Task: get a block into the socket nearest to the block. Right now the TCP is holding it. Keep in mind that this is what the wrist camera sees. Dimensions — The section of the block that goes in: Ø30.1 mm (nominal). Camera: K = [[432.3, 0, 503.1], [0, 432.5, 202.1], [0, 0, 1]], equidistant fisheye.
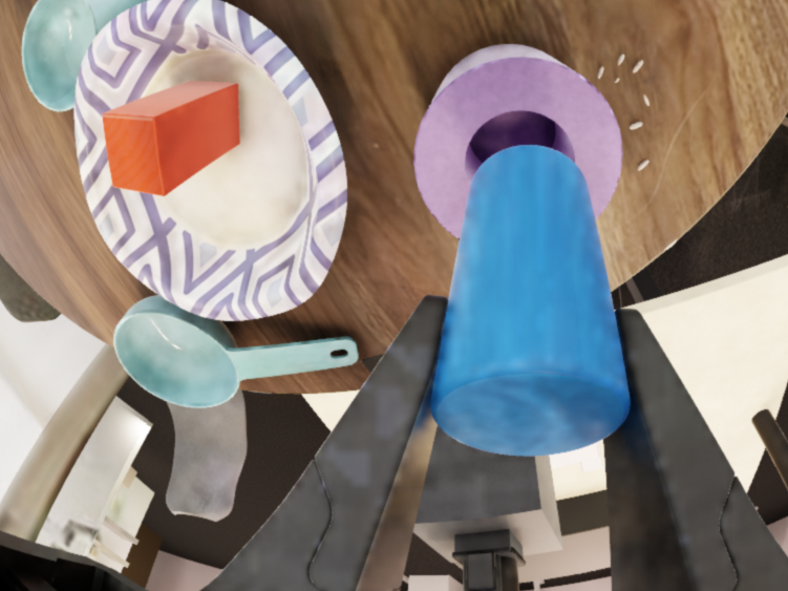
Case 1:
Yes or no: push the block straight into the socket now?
No. Swing the block's rear end 7 deg to the right and 8 deg nearer to the camera, pivoting on its leading end. Then guide it straight in.
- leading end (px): (528, 196)
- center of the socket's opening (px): (520, 164)
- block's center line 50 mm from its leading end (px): (532, 368)
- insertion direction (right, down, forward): [-0.05, -0.42, 0.91]
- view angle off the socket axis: 21 deg
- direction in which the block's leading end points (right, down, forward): [0.03, -0.57, 0.82]
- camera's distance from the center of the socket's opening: 13.1 cm
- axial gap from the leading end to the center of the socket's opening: 24.7 mm
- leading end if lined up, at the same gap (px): (529, 198)
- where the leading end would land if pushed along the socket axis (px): (520, 163)
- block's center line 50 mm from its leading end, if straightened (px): (563, 333)
